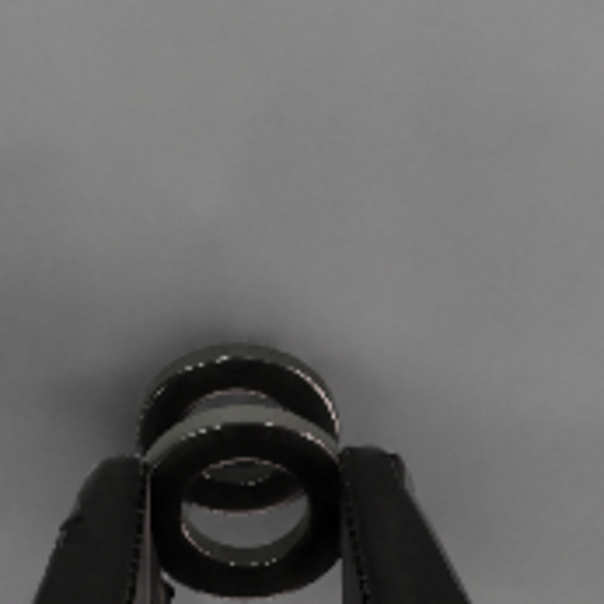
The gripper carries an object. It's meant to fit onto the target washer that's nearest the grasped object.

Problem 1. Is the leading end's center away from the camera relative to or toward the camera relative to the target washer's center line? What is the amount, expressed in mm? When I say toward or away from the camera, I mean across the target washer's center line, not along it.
2 mm toward
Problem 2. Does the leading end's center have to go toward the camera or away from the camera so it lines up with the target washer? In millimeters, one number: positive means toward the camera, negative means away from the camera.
-2
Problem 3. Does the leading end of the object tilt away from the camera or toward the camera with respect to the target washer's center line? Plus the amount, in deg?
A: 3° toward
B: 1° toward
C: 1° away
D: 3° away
D
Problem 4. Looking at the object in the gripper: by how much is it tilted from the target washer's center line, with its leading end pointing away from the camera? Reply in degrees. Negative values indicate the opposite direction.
3
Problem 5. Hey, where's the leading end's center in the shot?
(245, 496)
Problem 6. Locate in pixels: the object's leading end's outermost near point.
(244, 403)
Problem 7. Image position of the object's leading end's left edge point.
(133, 498)
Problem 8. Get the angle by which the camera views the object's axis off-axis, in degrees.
46
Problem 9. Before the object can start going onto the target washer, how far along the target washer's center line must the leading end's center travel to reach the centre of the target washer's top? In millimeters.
8 mm
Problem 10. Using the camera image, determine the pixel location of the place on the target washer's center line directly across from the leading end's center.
(238, 514)
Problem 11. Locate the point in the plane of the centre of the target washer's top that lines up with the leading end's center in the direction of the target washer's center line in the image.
(243, 423)
